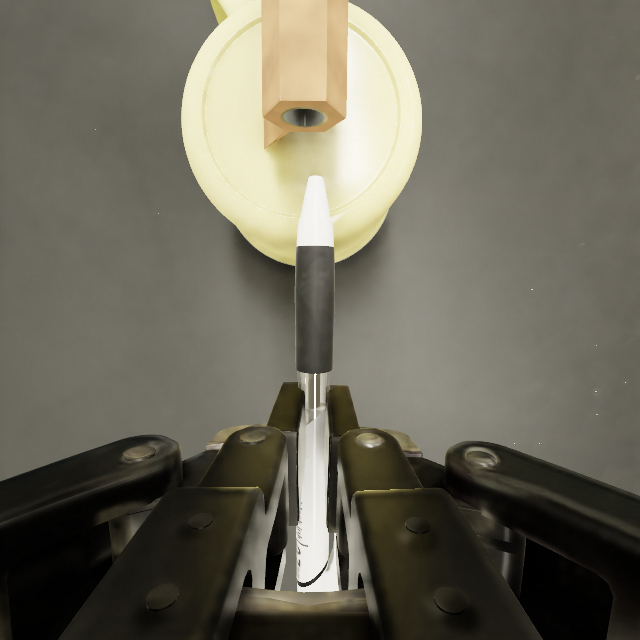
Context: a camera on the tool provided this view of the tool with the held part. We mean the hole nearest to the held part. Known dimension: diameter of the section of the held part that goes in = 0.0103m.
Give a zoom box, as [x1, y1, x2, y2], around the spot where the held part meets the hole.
[110, 40, 440, 370]
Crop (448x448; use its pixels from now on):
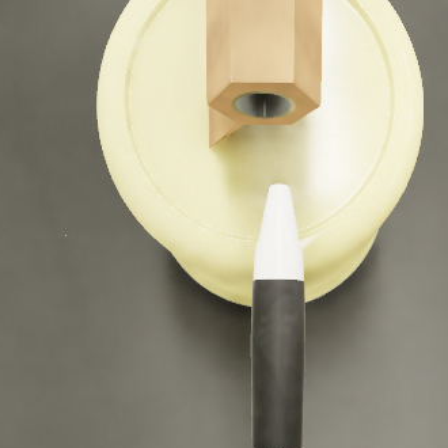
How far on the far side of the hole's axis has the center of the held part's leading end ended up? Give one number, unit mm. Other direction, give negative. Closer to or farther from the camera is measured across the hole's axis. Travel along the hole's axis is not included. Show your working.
Leading end at (279, 186), hole at (263, 105)
Gap along the axis ≈ 16.6 mm
Pushed straight in, it lands at (280, 98)
Its miss has a component of 7.3 px towards the camera
Scale that way ≈ 2.2 px/mm
Offset = 7.3 / 2.2 = 3.3 mm
Final answer: -3.3
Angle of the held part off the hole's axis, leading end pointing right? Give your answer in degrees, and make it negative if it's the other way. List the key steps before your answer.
Leading end at (279, 186)
50 mm back along its center line: (277, 432)
If it were straight, that would be at (277, 432)
The difference has a component of 0.2 px left
At about 4.74 px/mm, that's 0.2 / 4.74 = 0.0 mm
Its back end leans asin(0.0 / 50) = 0° that way
Final answer: 0
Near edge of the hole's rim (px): (263, 93)
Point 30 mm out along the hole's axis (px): (263, 256)
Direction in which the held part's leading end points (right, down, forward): [0.01, -0.99, -0.12]
